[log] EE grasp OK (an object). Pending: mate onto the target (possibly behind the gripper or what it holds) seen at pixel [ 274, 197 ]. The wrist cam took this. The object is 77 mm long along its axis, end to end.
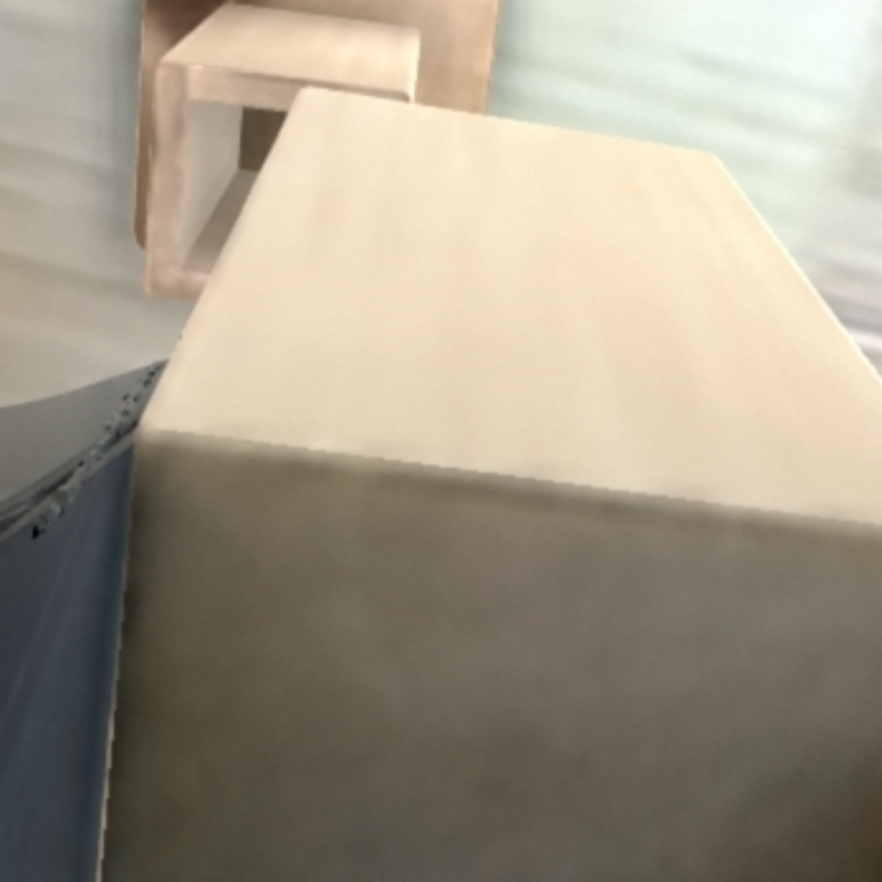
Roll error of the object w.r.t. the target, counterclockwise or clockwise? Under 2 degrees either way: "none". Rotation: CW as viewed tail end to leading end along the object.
none
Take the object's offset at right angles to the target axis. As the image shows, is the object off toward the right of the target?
Yes
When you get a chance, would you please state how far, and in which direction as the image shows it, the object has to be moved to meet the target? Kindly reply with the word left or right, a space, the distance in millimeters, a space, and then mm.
left 25.3 mm
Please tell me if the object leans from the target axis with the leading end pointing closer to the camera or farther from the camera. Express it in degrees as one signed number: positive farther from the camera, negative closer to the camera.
0
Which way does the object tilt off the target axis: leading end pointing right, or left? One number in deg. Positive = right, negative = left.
0
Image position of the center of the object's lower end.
[478, 320]
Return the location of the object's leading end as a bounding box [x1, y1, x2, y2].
[252, 84, 719, 529]
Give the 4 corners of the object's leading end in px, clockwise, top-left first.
[298, 84], [719, 149], [636, 529], [252, 481]
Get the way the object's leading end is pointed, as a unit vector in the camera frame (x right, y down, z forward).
[-0.05, -0.34, 0.94]
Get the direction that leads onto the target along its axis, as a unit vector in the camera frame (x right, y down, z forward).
[-0.05, -0.33, 0.94]
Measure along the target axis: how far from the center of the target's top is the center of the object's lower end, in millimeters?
33.6 mm
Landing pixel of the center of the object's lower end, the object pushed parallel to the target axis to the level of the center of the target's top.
[474, 228]
